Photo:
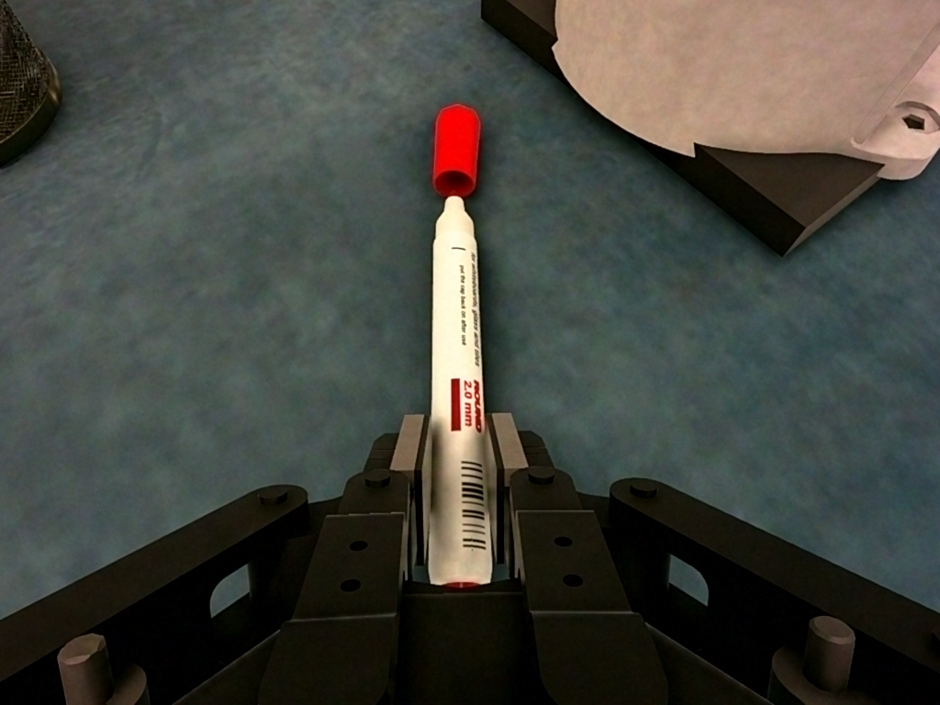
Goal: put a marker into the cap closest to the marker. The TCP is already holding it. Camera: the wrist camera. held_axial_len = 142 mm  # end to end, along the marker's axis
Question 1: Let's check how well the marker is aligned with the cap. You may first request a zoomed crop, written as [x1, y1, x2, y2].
[400, 140, 530, 270]
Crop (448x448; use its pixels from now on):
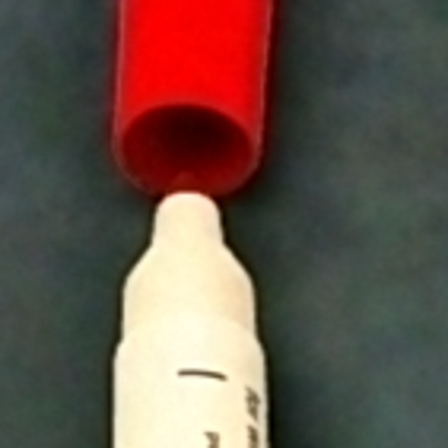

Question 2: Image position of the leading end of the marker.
[186, 176]

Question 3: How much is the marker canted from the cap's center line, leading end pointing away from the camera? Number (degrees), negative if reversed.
5

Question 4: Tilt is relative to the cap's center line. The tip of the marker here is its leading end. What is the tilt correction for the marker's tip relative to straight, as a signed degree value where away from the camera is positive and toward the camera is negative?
-5°

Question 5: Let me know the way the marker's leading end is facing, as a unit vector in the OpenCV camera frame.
[-0.03, -0.84, 0.54]

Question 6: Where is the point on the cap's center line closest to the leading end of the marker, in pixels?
[185, 177]

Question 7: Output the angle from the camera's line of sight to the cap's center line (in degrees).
47 deg

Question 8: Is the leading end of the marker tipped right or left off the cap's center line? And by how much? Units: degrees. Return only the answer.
Left, 3 deg

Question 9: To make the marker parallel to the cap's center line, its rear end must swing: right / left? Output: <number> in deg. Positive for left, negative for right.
3

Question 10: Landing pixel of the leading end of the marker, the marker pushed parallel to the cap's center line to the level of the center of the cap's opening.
[188, 150]

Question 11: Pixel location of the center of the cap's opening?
[186, 151]
